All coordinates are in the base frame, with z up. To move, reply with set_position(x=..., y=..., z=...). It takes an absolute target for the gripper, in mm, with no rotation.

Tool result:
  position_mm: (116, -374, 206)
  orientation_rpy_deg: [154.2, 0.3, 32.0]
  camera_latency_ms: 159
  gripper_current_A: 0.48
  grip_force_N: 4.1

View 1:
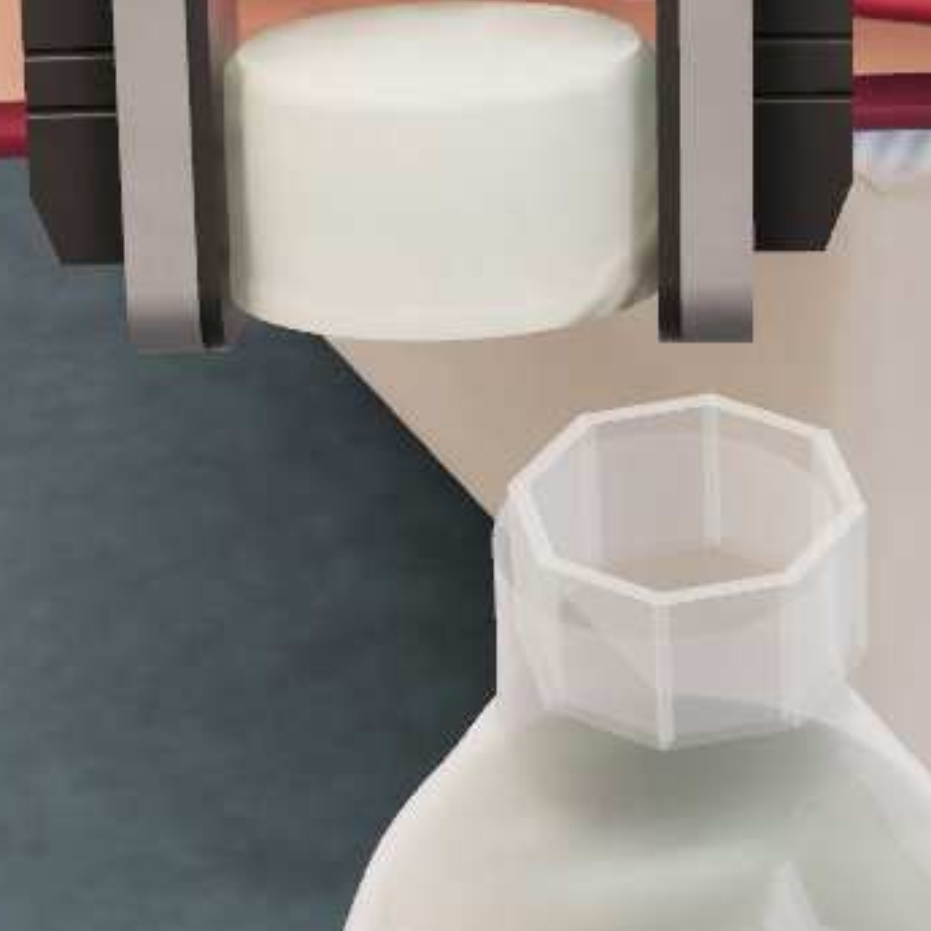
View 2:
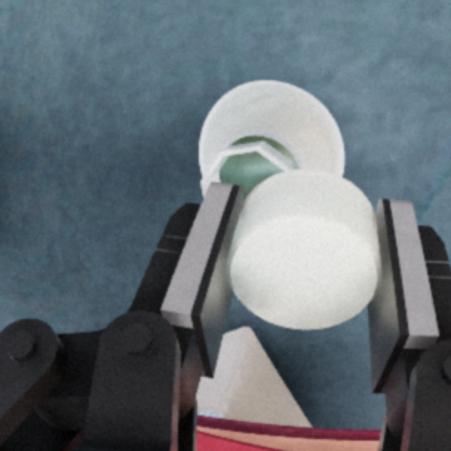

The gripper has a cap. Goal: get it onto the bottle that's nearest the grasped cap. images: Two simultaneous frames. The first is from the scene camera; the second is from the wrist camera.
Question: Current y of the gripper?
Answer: -374 mm
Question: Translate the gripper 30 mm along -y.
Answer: set_position(x=116, y=-404, z=206)
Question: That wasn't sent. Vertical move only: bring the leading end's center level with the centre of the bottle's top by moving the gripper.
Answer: set_position(x=116, y=-374, z=188)
